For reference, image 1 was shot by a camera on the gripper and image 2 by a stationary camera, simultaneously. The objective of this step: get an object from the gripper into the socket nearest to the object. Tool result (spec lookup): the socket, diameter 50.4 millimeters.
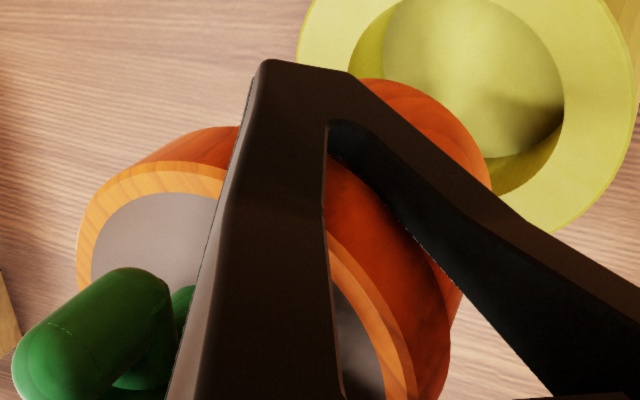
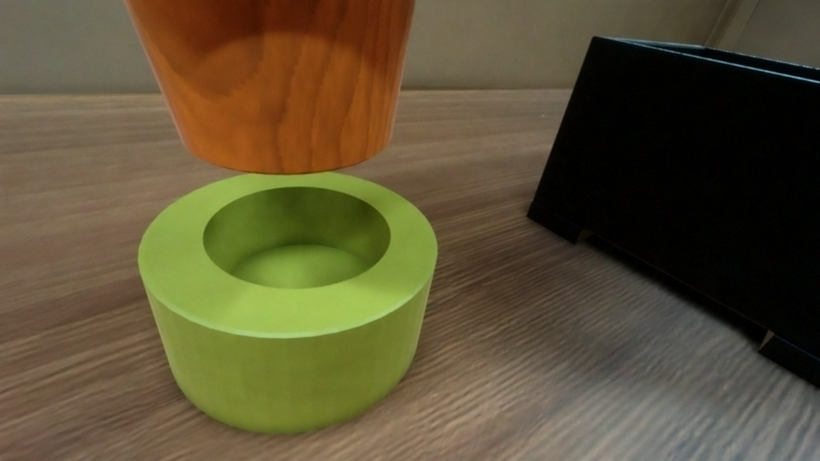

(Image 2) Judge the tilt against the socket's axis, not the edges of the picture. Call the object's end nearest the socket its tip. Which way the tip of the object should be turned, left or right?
It should be turned to the left.
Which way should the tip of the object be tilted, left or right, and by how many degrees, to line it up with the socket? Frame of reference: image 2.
Left, 4 degrees
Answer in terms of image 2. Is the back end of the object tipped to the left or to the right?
left
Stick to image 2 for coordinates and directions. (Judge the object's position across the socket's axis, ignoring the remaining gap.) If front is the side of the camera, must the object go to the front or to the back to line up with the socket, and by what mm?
To the back, 6.4 mm.
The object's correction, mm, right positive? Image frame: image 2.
1.7 mm
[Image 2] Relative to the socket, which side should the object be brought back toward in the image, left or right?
Right
